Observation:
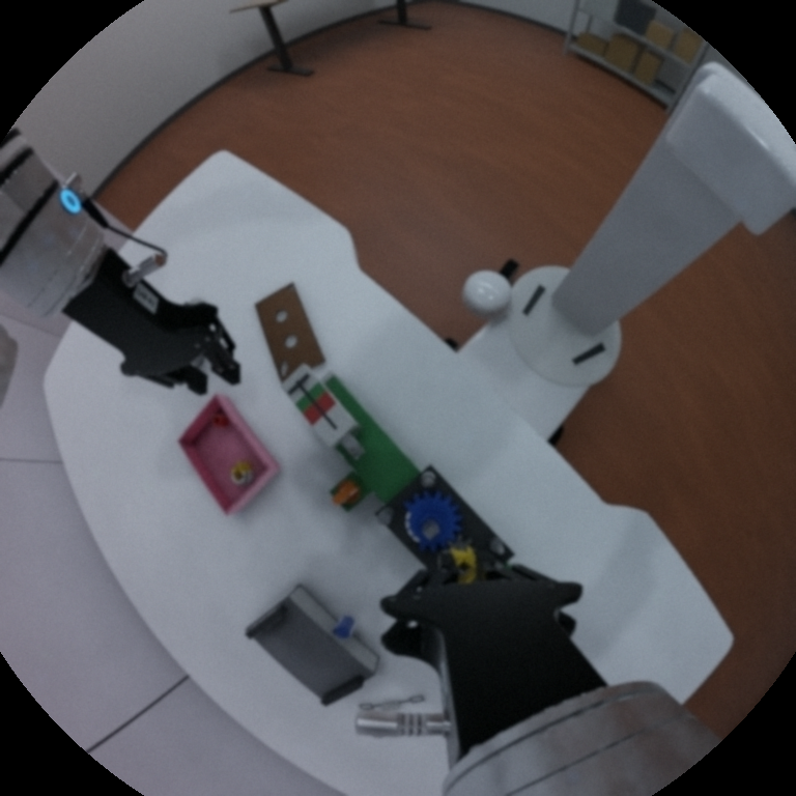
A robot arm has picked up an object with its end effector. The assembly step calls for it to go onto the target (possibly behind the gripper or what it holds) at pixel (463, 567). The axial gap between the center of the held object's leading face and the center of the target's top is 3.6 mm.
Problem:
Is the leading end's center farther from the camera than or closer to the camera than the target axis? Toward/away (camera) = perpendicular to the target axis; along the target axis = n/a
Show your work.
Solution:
Leading end at (461, 567), target at (463, 567)
Gap along the axis ≈ 3.6 mm
Pushed straight on, it lands at (460, 565)
Its miss has a component of 2.9 px closer to the camera
Scale that way ≈ 1.34 px/mm
Offset = 2.9 / 1.34 = 2.2 mm
Answer: closer
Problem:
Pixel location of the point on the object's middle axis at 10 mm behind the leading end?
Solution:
(463, 569)
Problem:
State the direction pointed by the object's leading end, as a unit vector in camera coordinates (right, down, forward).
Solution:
[0.04, 0.33, 0.94]
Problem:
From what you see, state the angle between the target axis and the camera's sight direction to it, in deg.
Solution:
22 degrees
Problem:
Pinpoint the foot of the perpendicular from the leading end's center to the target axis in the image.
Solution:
(464, 569)
